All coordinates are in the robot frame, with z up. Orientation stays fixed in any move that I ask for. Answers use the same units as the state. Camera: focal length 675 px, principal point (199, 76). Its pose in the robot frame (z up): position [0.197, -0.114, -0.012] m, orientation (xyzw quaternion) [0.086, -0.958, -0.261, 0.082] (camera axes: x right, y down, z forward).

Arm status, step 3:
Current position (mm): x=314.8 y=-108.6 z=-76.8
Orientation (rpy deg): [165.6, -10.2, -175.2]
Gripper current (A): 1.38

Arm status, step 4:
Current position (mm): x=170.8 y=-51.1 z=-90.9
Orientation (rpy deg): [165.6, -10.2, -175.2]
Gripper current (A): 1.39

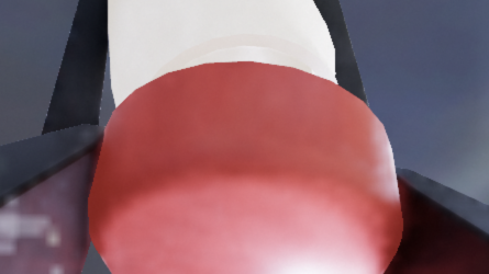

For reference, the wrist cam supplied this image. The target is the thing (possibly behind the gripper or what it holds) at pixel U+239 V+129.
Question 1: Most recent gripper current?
1.39 A
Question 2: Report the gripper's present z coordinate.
-90.9
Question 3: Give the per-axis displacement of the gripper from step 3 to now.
x=-144.0 y=57.5 z=-14.1
